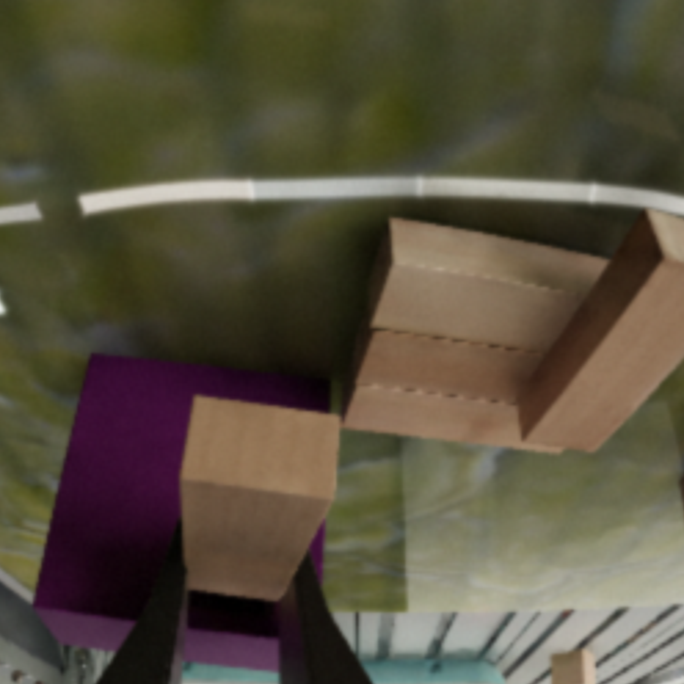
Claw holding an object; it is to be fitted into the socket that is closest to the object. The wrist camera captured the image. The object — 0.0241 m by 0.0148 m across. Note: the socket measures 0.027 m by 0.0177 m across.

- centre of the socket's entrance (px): (225, 578)
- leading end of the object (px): (236, 567)
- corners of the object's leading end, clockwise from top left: (193, 533), (285, 546), (279, 602), (184, 588)
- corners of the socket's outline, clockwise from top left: (179, 541), (279, 552), (273, 615), (170, 603)
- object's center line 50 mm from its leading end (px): (250, 499)
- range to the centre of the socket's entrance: 18.8 cm
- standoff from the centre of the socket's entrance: 7.7 mm
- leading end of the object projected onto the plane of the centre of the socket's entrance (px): (234, 577)

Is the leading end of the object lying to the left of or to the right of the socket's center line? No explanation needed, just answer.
right

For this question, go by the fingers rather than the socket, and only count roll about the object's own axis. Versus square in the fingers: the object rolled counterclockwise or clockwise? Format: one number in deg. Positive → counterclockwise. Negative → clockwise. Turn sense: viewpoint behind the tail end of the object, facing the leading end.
-6

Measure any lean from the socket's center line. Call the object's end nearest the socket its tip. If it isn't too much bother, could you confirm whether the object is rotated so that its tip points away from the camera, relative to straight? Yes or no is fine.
Yes

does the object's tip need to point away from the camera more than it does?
no

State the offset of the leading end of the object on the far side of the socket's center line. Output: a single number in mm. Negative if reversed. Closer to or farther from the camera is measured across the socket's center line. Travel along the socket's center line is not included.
0.7

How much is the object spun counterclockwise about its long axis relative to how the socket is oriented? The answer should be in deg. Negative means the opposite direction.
-2
